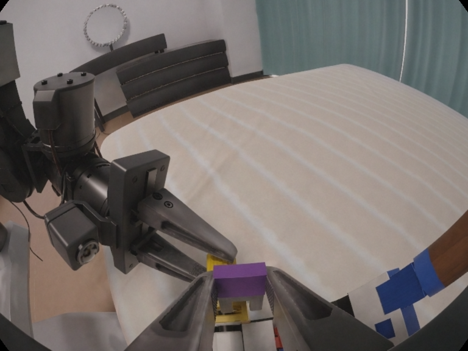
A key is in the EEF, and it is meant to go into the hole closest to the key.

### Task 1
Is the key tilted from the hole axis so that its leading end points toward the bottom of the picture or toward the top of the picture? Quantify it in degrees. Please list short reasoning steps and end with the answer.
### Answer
Leading end at (241, 310)
30 mm back along its center line: (240, 285)
If it were straight, that would be at (235, 302)
The difference has a component of 18.3 px toward the top of the picture
At about 1.93 px/mm, that's 18.3 / 1.93 = 9.5 mm
Its rear end leans asin(9.5 / 30) = 18° that way, so its leading end points toward the bottom of the picture
So: Down, 18 degrees
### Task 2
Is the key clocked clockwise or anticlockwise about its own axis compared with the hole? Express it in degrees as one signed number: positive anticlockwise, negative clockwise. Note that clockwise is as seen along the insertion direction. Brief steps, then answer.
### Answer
Across its leading end, its midline runs from (222, 311) to (259, 309)
Matched to the hole, that would run from (222, 312) to (259, 309)
So it's rolled about 1° clockwise
So: -1
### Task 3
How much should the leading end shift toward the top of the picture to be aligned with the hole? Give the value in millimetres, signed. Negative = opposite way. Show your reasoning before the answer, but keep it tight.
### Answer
Leading end at (241, 310), hole at (221, 311)
Gap along the axis ≈ 2.5 mm
Pushed straight in, it lands at (241, 311)
Its miss has a component of 0.1 px toward the bottom of the picture
Scale that way ≈ 1.49 px/mm
Offset = 0.1 / 1.49 = 0.1 mm
So: 0.1
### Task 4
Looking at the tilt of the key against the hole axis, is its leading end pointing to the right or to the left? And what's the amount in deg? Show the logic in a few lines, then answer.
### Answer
Leading end at (241, 310)
30 mm back along its center line: (240, 285)
If it were straight, that would be at (235, 302)
The difference has a component of 4.6 px to the right
At about 2.09 px/mm, that's 4.6 / 2.09 = 2.2 mm
Its rear end leans asin(2.2 / 30) = 4° that way, so its leading end points to the left
So: Left, 4 degrees
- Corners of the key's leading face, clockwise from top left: (222, 309), (259, 307), (260, 311), (222, 313)
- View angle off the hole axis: 13 degrees
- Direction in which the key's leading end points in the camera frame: [0.04, 0.91, 0.41]
